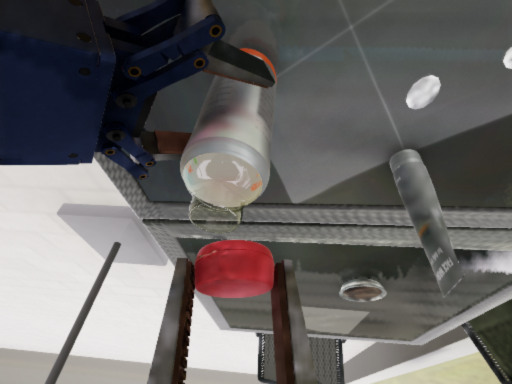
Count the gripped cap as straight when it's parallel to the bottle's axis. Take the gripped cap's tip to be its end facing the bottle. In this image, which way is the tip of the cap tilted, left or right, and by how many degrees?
Left, 8 degrees

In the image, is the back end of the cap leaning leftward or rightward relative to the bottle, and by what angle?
Rightward, 8°

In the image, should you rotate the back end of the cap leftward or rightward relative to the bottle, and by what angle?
Leftward, 8°

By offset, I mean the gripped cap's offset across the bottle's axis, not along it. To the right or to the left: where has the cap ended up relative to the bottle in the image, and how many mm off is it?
To the right, 14.5 mm

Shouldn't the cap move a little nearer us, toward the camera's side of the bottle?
No

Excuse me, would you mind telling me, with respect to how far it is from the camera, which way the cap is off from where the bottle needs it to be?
Too near the camera

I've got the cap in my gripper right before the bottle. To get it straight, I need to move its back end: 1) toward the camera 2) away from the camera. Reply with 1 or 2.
1

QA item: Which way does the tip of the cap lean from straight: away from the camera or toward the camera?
The tip leans 4° toward the camera.
